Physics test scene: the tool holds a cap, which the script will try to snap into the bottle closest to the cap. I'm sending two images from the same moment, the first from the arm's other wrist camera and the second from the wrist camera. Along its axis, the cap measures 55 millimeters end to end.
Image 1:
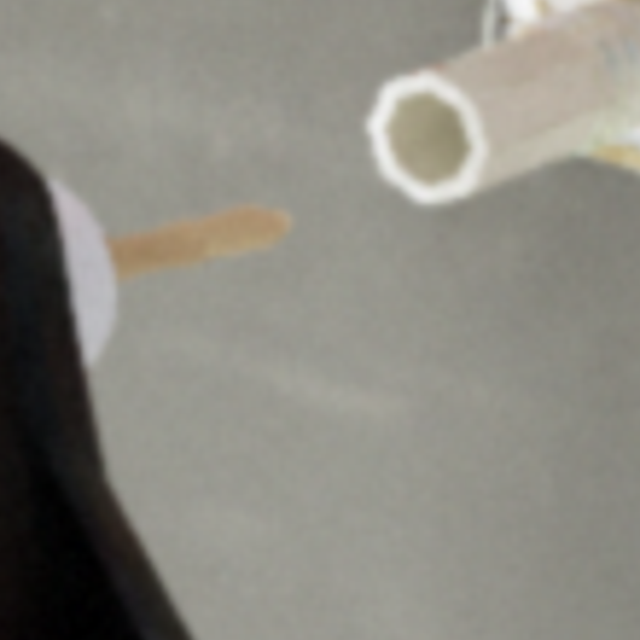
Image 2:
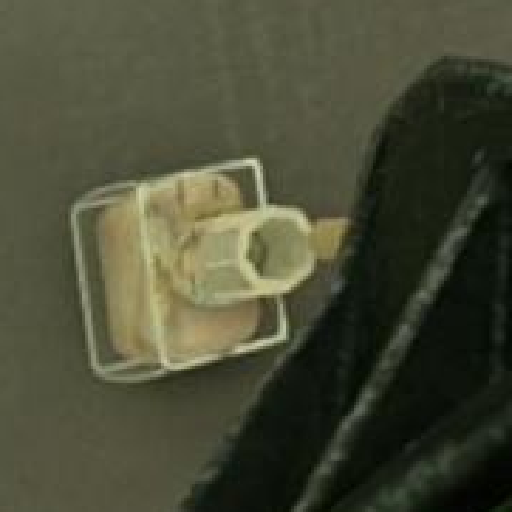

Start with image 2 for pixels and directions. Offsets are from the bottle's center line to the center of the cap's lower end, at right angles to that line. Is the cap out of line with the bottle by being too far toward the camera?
Yes
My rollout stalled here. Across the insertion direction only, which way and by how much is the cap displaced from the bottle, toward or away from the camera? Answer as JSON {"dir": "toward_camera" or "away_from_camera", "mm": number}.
{"dir": "toward_camera", "mm": 2}
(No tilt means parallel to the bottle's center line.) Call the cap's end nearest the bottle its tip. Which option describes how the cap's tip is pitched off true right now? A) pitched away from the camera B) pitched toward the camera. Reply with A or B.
B
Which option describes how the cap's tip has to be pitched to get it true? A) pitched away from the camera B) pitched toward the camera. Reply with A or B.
A
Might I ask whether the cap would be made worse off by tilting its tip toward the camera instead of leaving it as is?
Yes
